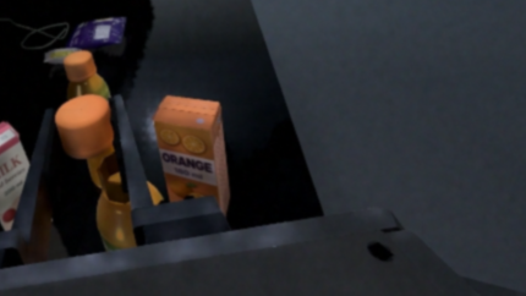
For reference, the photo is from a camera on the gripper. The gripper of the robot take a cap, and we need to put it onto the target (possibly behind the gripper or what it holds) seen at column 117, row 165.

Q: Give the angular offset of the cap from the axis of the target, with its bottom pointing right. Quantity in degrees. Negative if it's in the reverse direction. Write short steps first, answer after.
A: Bottom at x=90, y=138
10 mm back along its center line: x=85, y=123
If it were straight, that would be at x=85, y=123
The difference has a component of 0.1 px left
At about 1.86 px/mm, that's 0.1 / 1.86 = 0.1 mm
Its top leans asin(0.1 / 10) = 1° that way, so its bottom points right
So: 1

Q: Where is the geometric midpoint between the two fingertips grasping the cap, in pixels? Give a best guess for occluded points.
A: x=87, y=117

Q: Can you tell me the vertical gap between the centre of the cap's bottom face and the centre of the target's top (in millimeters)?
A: 25.8 mm

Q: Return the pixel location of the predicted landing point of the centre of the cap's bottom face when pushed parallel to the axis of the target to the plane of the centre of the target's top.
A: x=100, y=172

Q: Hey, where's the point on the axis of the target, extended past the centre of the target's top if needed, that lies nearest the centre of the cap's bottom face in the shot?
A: x=108, y=131

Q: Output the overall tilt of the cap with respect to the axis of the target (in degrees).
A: 3°
